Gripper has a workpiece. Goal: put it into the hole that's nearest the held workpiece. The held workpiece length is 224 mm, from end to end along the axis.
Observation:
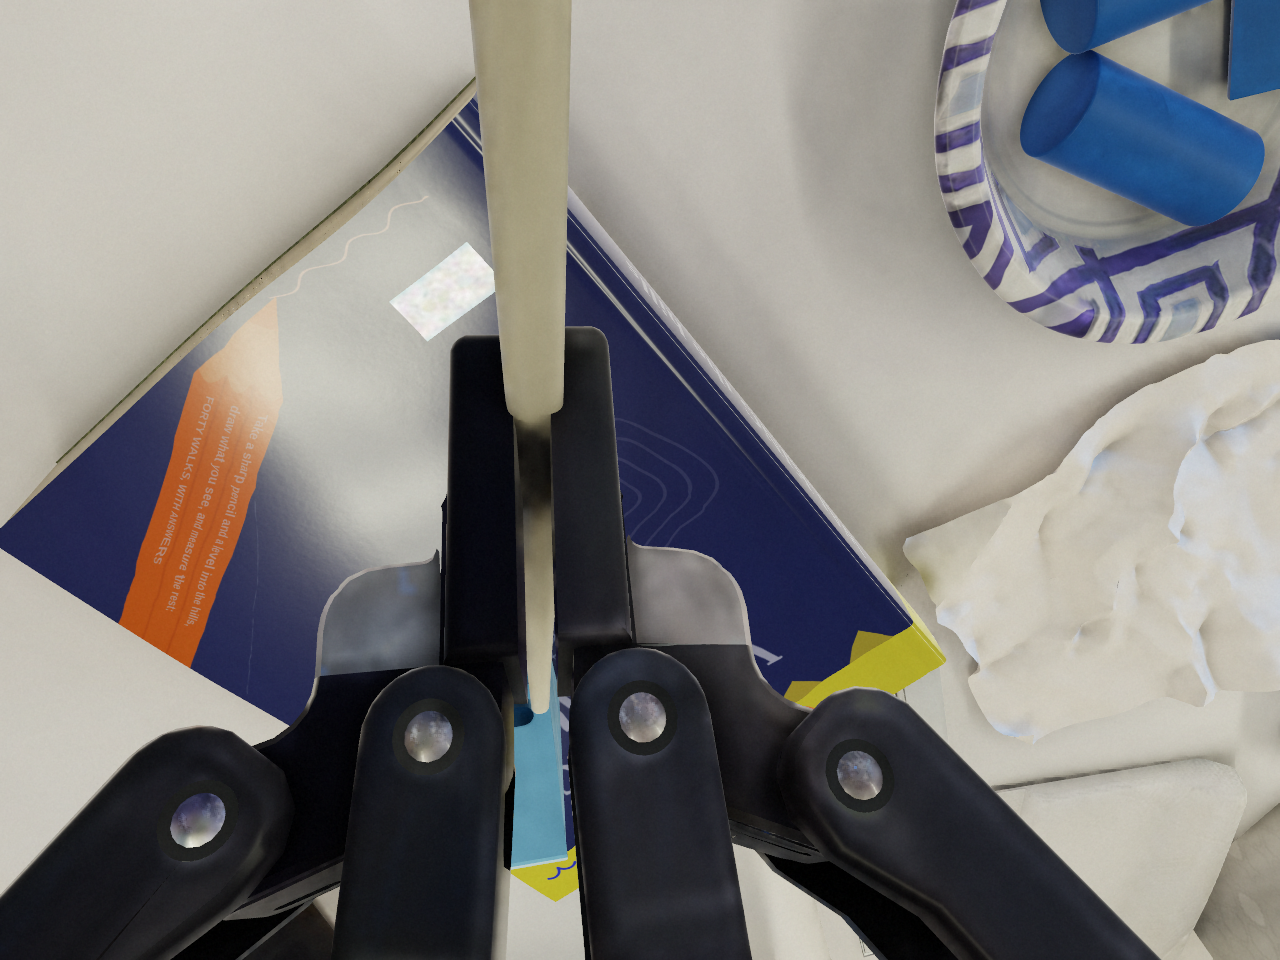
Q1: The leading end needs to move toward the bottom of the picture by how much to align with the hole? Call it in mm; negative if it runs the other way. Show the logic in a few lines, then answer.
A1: Leading end at [540, 707], hole at [518, 711]
Gap along the axis ≈ 26.1 mm
Pushed straight in, it lands at [541, 726]
Its miss has a component of 14.3 px toward the bottom of the picture
Scale that way ≈ 3.7 px/mm
Offset = 14.3 / 3.7 = 3.9 mm
=> -3.9

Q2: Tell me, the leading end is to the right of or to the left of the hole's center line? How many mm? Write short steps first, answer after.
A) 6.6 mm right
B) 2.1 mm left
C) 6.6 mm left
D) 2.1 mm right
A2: Leading end at [540, 707], hole at [518, 711]
Gap along the axis ≈ 26.1 mm
Pushed straight in, it lands at [541, 726]
Its miss has a component of 24.1 px to the right
Scale that way ≈ 3.65 px/mm
Offset = 24.1 / 3.65 = 6.6 mm
=> A

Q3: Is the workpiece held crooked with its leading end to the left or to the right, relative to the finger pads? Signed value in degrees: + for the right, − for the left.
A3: 0

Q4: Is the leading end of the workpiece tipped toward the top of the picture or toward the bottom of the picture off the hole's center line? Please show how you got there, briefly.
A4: Leading end at [540, 707]
50 mm back along its center line: [538, 649]
If it were straight, that would be at [537, 657]
The difference has a component of 7.6 px toward the top of the picture
At about 5.0 px/mm, that's 7.6 / 5.0 = 1.5 mm
Its back end leans asin(1.5 / 50) = 2° that way, so its leading end points toward the bottom of the picture
=> Down
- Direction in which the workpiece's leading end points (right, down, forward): [-0.09, 0.46, 0.88]
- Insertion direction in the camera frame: [-0.09, 0.43, 0.90]
